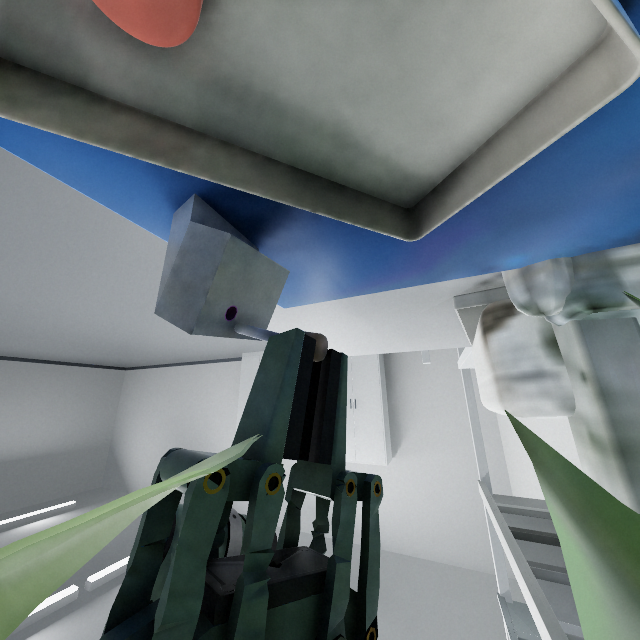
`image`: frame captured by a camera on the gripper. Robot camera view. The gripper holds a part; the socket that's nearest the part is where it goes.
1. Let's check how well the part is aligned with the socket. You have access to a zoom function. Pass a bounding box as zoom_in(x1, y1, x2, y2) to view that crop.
zoom_in(190, 290, 290, 390)
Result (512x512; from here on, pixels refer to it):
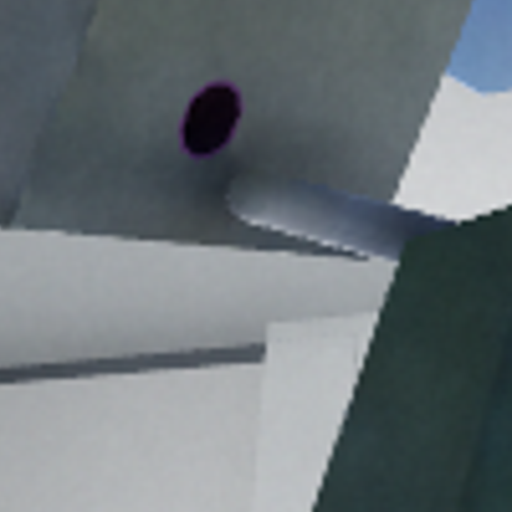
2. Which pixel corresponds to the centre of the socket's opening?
[211, 119]
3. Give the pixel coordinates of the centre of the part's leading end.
[242, 192]
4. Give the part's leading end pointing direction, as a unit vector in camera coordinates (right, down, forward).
[-0.89, -0.15, 0.43]
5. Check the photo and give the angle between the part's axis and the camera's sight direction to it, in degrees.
47 degrees
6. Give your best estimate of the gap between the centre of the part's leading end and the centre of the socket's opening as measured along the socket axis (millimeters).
1 mm
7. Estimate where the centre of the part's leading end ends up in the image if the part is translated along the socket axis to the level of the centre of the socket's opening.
[235, 189]
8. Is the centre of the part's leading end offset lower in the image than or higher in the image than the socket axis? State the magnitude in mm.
Lower, 6 mm
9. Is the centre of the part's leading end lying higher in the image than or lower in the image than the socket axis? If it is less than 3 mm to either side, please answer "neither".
Lower
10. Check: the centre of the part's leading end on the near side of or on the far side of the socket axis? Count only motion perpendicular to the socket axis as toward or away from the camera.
Far side
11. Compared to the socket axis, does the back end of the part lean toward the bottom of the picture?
No
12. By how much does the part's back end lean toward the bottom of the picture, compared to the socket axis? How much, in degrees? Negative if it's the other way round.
-11
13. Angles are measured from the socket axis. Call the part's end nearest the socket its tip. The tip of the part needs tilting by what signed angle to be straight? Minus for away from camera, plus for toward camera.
+5°
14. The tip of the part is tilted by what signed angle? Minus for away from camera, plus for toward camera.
-5°
